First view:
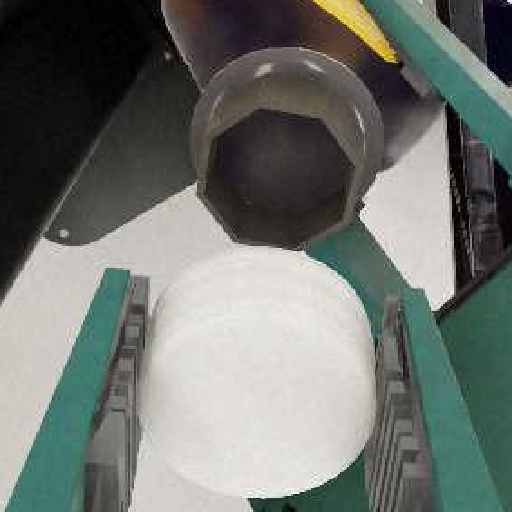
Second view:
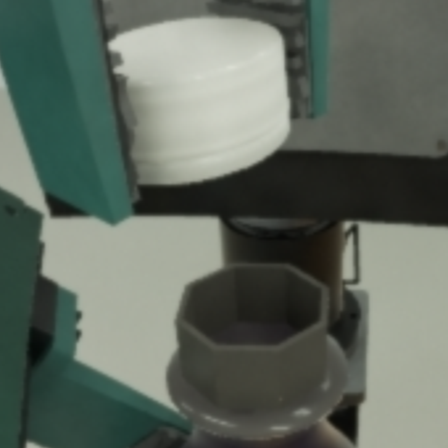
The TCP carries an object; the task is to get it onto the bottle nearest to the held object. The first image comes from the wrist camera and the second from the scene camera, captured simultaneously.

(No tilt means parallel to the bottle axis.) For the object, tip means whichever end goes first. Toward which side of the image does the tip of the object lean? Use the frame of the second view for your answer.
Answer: Right
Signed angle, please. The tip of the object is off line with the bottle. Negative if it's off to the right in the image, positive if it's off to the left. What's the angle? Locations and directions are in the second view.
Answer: -3°
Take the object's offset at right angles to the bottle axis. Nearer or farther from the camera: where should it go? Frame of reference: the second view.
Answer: nearer
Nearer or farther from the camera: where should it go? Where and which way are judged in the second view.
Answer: nearer
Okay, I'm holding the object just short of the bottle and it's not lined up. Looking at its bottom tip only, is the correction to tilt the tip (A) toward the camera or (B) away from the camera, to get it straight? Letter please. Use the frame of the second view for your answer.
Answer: A
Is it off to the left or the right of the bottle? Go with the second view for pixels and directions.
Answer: left
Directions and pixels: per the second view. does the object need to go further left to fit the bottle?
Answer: no
